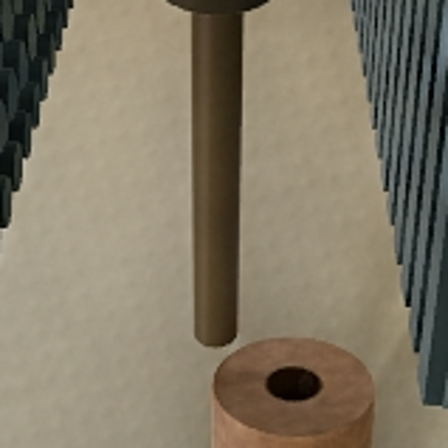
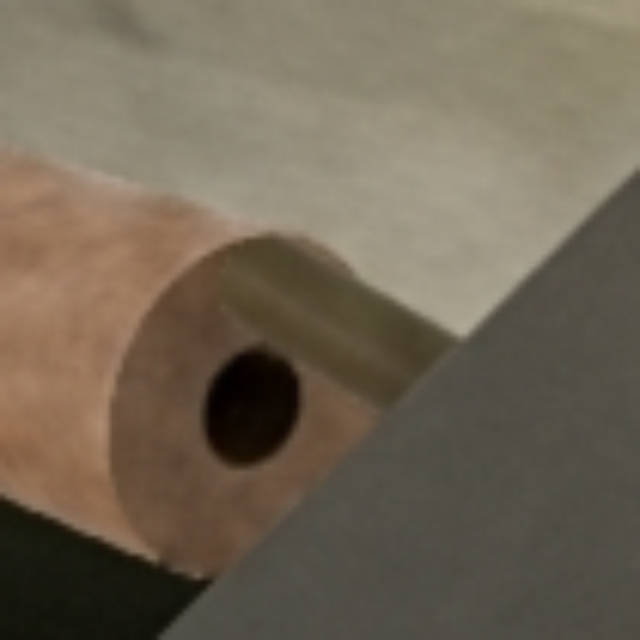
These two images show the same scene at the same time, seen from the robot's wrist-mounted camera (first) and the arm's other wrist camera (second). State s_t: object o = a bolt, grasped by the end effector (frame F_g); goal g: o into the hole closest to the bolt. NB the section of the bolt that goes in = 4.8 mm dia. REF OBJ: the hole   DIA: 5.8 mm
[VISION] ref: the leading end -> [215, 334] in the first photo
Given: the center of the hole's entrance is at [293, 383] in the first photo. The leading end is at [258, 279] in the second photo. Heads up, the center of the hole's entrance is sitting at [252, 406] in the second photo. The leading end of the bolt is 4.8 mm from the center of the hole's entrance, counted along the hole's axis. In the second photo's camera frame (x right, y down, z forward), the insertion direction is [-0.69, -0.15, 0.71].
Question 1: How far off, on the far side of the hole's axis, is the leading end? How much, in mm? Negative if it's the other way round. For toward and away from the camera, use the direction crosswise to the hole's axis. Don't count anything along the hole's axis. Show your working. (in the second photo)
The second photo: leading end at [258, 279], hole at [252, 406]
The first photo: leading end at [215, 334], hole at [293, 383]
Let g be the gap along the axis, d the offset away from the second photo's camera, and s the offset downward in the second photo
s ≈ -5.9 mm
In the second photo it looks -1.9 mm out along the axis: 0.65 g + 0.76 d + 0.02 s = -1.9
In the first photo it looks -8.5 mm across the axis (right is positive): 0.86 d + 0.51 s = -8.5
Solving: g = 4.7 mm, d = -6.4 mm
Answer: -6.4
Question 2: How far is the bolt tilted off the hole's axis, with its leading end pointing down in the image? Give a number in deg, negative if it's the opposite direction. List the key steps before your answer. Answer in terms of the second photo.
Leading end at [258, 279]
10 mm back along its center line: [372, 347]
If it were straight, that would be at [393, 322]
The difference has a component of 30.4 px down in the image
At about 22.24 px/mm, that's 30.4 / 22.24 = 1.4 mm
Its rear end leans asin(1.4 / 10) = 8° that way, so its leading end points up in the image
Answer: -8
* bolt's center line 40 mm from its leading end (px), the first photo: [217, 6]
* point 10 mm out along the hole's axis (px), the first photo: [296, 306]
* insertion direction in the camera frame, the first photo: [-0.02, 0.89, 0.46]
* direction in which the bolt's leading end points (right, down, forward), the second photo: [-0.60, -0.25, 0.76]
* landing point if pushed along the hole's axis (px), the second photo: [197, 259]
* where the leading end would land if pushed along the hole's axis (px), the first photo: [215, 370]
